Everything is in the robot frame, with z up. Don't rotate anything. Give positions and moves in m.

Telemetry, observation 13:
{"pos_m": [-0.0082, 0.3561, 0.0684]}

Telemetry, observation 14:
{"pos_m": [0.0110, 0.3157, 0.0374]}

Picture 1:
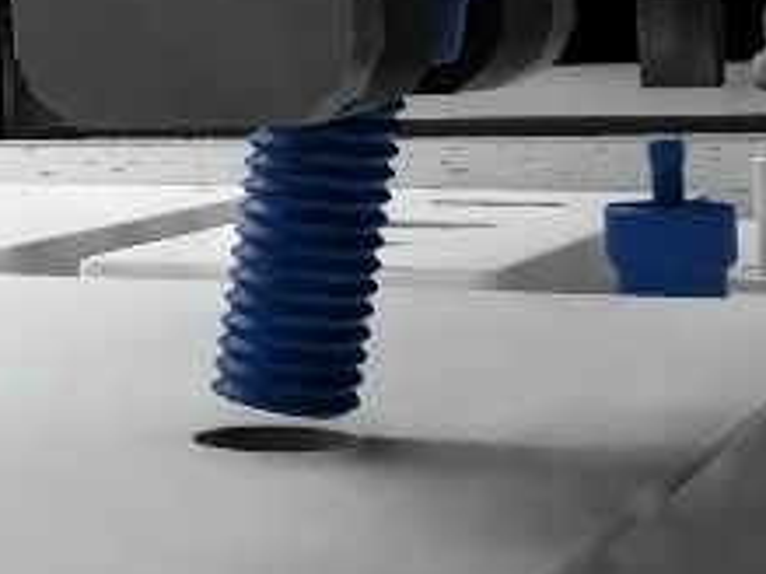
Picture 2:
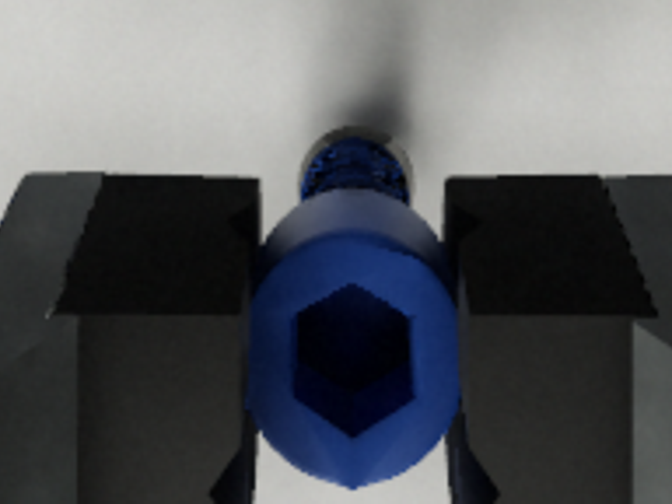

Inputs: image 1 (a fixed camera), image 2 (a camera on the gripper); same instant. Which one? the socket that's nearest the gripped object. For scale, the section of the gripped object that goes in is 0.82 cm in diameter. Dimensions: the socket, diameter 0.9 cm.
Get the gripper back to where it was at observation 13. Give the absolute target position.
[-0.0082, 0.3561, 0.0684]
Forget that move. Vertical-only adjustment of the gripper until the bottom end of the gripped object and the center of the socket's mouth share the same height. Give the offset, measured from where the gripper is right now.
[0.0000, 0.0000, -0.0021]
